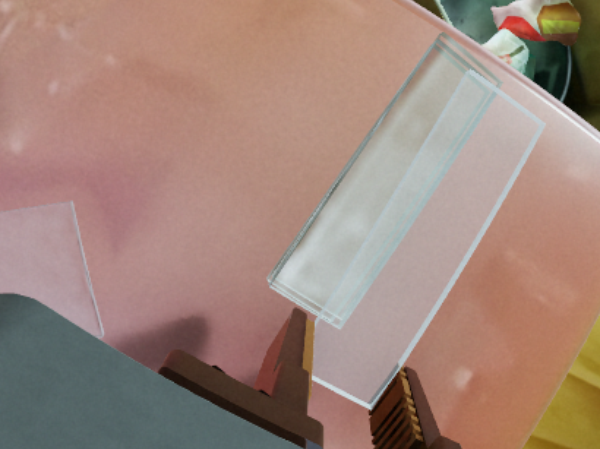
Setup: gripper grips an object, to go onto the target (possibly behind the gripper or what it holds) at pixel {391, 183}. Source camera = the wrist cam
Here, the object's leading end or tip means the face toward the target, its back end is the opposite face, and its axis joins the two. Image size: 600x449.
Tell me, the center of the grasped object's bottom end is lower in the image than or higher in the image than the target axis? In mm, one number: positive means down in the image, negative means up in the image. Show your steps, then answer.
Leading end at (420, 241), target at (391, 183)
Gap along the axis ≈ 15.5 mm
Pushed straight on, it lands at (401, 232)
Its miss has a component of 42.4 px down in the image
Scale that way ≈ 3.35 px/mm
Offset = 42.4 / 3.35 = 12.7 mm
=> 12.7
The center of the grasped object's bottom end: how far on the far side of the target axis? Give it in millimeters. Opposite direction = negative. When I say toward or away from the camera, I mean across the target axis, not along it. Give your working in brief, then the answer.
Leading end at (420, 241), target at (391, 183)
Gap along the axis ≈ 15.5 mm
Pushed straight on, it lands at (401, 232)
Its miss has a component of 26.9 px farther from the camera
Scale that way ≈ 3.14 px/mm
Offset = 26.9 / 3.14 = 8.6 mm
=> 8.6
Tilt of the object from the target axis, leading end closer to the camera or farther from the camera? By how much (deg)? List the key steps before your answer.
Leading end at (420, 241)
10 mm back along its center line: (430, 246)
If it were straight, that would be at (434, 248)
The difference has a component of 4.1 px closer to the camera
At about 3.51 px/mm, that's 4.1 / 3.51 = 1.2 mm
Its back end leans asin(1.2 / 10) = 7° that way, so its leading end points farther from the camera
=> farther, 7°
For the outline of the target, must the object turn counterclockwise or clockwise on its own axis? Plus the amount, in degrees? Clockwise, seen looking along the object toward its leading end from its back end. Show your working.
Across its leading end, its midline runs from (330, 384) to (504, 98)
Matched to the target, that would run from (322, 380) to (510, 103)
So it's rolled about 3° counterclockwise
=> clockwise, 3°
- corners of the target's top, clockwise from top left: (439, 37), (501, 90), (340, 331), (267, 287)
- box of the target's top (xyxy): [267, 37, 501, 331]
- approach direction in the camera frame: [-0.21, -0.14, 0.97]
